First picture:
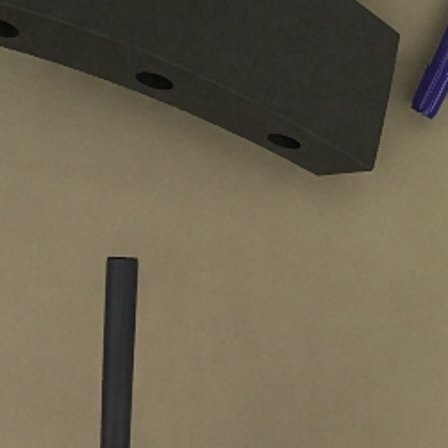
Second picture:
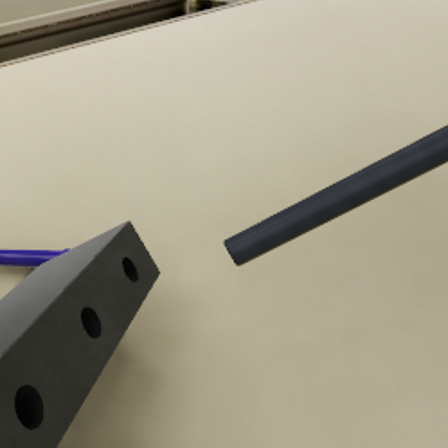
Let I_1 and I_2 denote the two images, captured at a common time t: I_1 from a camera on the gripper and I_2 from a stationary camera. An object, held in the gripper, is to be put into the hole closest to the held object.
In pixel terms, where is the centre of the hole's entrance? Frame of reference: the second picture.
(91, 322)
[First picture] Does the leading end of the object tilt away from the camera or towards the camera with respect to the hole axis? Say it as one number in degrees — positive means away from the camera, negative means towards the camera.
-4
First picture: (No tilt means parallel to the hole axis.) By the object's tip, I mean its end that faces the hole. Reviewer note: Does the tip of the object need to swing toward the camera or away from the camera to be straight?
The tip needs to swing 4° away from the camera.
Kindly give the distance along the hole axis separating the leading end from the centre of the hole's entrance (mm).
32.6 mm
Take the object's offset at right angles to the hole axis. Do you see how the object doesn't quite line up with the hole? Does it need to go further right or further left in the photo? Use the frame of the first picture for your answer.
It needs to go further left.
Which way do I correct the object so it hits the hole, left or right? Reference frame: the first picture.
left
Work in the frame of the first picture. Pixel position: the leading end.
(122, 257)
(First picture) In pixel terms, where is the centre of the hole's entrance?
(154, 81)
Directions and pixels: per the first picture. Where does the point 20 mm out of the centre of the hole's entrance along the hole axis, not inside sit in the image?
(121, 182)
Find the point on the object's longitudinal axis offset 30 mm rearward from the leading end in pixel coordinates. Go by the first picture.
(115, 423)
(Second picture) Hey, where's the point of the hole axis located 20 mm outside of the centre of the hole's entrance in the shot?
(171, 290)
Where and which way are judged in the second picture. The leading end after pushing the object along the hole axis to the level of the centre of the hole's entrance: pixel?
(95, 310)
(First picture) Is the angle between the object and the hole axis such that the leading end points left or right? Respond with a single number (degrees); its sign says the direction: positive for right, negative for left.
-14
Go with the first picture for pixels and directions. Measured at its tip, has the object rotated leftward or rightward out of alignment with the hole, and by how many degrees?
Leftward, 14°
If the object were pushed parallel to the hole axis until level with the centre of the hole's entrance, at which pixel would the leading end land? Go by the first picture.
(175, 87)
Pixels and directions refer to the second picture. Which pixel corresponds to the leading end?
(229, 254)
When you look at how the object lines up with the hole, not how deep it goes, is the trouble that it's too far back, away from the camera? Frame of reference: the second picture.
Yes
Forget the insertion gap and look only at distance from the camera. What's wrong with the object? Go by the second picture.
Too far from the camera.
